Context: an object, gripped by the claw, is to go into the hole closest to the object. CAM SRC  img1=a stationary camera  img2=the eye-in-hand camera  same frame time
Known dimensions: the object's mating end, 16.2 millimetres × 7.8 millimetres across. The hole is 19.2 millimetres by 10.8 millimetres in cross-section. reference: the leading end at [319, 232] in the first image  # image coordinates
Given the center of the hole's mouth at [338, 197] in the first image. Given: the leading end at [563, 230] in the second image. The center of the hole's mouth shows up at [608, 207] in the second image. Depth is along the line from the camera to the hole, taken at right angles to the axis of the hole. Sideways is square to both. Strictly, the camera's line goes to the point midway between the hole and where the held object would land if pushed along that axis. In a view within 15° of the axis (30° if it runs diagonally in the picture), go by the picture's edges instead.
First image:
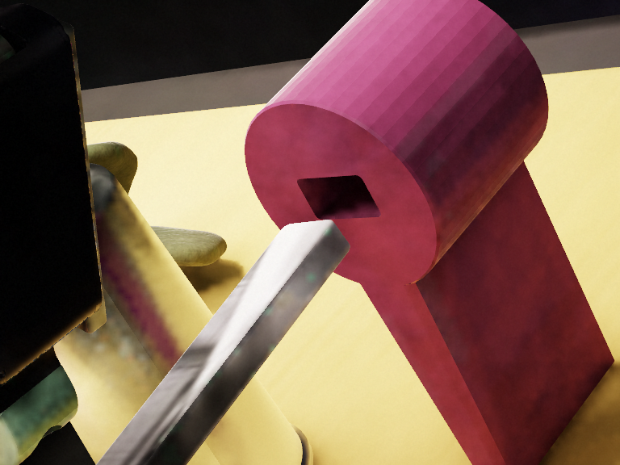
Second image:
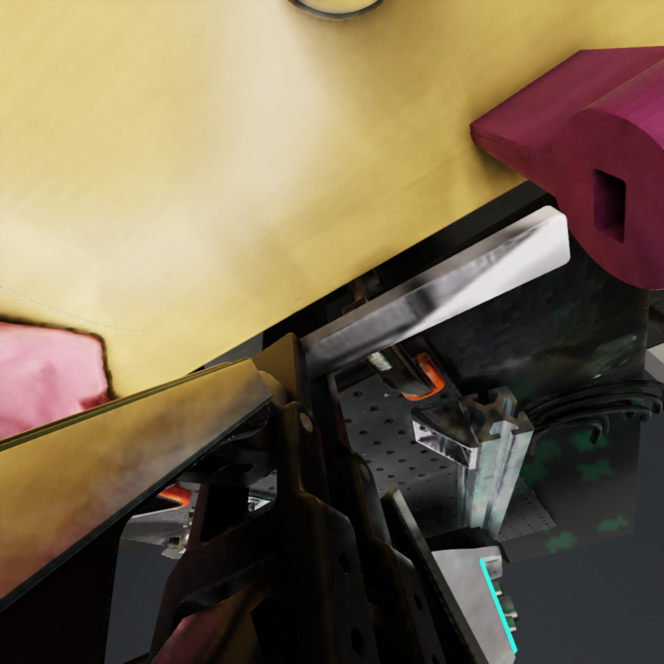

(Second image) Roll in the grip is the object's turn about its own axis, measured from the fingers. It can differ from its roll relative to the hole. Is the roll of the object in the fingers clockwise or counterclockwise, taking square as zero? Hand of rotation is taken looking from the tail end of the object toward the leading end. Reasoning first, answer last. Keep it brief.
Across its leading end, its midline runs from [558, 206] to [568, 252]
Square in the fingers, that would run from [557, 206] to [568, 253]
So it's rolled about 2° clockwise
Final answer: Clockwise

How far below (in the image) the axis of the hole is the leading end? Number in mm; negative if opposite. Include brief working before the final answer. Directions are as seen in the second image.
Leading end at [563, 230], hole at [608, 207]
Gap along the axis ≈ 10.1 mm
Pushed straight in, it lands at [604, 209]
Its miss has a component of 0.2 px down in the image
Scale that way ≈ 3.87 px/mm
Offset = 0.2 / 3.87 = 0.1 mm
Final answer: +0.1

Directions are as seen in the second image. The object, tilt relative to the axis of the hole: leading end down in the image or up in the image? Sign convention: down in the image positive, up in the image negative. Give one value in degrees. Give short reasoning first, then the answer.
Leading end at [563, 230]
50 mm back along its center line: [397, 314]
If it were straight, that would be at [397, 317]
The difference has a component of 3.2 px up in the image
At about 3.11 px/mm, that's 3.2 / 3.11 = 1.0 mm
Its tail end leans asin(1.0 / 50) = 1° that way, so its leading end points down in the image
Final answer: +1

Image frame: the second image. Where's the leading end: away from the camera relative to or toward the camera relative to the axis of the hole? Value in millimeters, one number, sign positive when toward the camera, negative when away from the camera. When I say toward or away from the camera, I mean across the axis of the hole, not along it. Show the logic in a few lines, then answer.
The second image: leading end at [563, 230], hole at [608, 207]
The first image: leading end at [319, 232], hole at [338, 197]
Let g be the gap along the axis, d the offset away from the second image's camera, and s the offset downward in the second image
s ≈ 0.1 mm
In the second image it looks 10.0 mm out along the axis: 0.9 g + 0.44 d = 10.0
In the first image it looks 2.0 mm across the axis (right is positive): 0.97 d - 0.23 s = 2.0
Solving: g = 10.1 mm, d = 2.1 mm
Final answer: -2.1

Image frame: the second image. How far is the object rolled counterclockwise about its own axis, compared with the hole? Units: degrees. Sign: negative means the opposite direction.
+5

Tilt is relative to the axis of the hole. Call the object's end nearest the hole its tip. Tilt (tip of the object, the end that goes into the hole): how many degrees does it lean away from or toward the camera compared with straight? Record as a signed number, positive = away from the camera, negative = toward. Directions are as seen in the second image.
-3°

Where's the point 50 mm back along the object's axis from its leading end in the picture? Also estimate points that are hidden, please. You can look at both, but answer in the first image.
[188, 401]

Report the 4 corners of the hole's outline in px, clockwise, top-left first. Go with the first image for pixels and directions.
[294, 179], [359, 174], [382, 216], [317, 220]

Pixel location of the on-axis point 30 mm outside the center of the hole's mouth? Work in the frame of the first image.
[256, 287]

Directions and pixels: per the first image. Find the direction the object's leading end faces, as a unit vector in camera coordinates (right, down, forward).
[0.51, -0.65, 0.56]

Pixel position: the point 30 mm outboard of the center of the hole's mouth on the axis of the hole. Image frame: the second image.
[492, 267]

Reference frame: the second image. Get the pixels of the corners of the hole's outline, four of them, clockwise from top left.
[592, 167], [626, 181], [623, 245], [594, 227]

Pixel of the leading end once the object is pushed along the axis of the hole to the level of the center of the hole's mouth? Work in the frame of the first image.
[346, 203]
